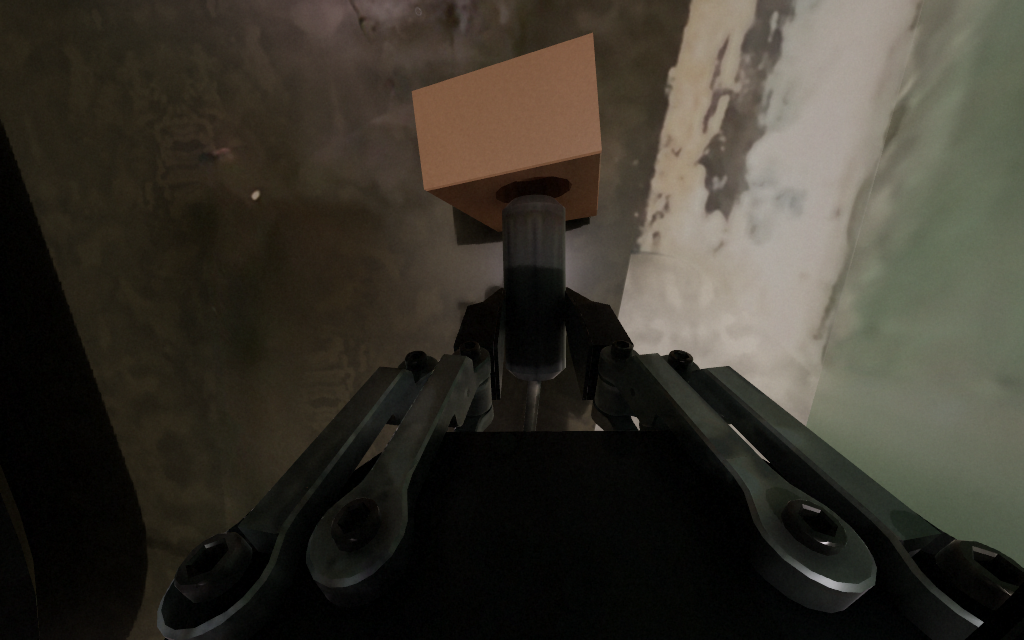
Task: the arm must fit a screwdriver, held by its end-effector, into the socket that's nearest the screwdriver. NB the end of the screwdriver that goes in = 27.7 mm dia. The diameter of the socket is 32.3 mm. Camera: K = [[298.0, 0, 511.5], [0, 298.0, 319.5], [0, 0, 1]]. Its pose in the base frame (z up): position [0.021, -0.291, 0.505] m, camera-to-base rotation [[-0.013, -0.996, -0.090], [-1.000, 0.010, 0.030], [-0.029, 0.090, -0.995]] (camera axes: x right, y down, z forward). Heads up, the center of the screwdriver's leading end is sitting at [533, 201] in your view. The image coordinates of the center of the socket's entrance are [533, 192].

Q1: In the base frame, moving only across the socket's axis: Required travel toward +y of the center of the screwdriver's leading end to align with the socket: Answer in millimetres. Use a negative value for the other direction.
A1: 0.3
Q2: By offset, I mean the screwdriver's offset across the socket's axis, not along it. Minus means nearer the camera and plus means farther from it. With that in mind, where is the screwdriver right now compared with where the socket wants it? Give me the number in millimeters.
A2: +4.9 mm
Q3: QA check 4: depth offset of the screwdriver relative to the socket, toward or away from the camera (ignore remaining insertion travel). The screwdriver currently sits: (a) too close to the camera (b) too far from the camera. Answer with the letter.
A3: b
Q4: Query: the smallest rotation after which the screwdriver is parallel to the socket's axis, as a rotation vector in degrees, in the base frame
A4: [0, 1, 6]
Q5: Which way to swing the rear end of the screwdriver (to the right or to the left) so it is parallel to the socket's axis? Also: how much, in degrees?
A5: 6 degrees right
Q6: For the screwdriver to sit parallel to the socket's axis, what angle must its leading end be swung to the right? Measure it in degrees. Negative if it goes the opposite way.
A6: -6
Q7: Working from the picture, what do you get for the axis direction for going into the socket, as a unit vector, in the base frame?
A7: [1.00, 0.09, 0.00]
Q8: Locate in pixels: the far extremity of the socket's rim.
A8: [534, 203]
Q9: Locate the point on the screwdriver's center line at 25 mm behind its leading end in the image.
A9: [533, 259]
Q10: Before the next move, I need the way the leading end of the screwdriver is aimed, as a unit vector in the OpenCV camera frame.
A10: [0.00, -0.99, -0.11]
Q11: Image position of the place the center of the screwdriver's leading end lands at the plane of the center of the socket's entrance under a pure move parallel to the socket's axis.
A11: [533, 195]
